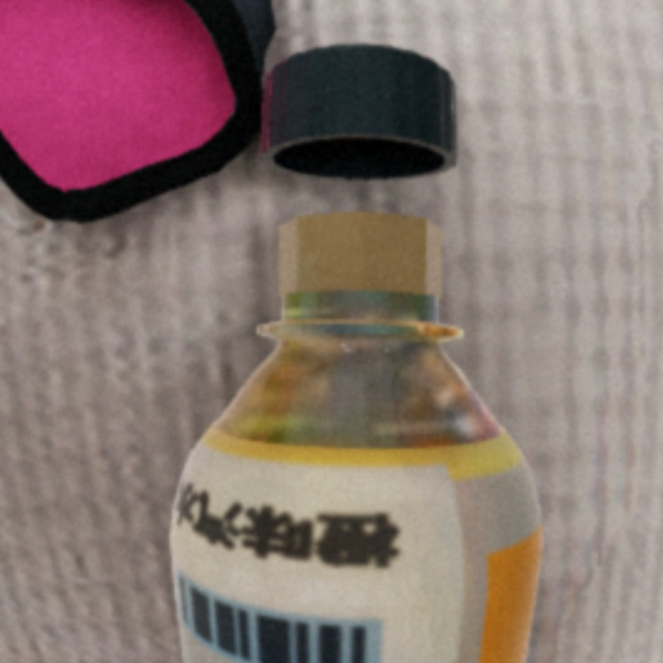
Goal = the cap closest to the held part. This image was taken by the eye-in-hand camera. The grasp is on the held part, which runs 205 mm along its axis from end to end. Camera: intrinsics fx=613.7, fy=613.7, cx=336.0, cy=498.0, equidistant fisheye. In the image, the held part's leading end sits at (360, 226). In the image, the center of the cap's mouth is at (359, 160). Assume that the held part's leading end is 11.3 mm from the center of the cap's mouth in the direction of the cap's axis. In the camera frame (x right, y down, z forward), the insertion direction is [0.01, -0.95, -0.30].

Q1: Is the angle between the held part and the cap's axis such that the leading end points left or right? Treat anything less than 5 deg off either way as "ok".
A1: ok
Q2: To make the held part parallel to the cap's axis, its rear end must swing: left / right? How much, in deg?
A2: 0 deg
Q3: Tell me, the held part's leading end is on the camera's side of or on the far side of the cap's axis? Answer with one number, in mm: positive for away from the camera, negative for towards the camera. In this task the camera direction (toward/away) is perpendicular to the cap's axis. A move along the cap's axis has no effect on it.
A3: -0.1
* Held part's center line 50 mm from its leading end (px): (356, 526)
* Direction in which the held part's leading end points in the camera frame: [0.01, -0.96, -0.26]
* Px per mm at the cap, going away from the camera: 1.5
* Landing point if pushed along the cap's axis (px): (361, 160)
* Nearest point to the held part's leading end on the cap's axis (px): (358, 226)
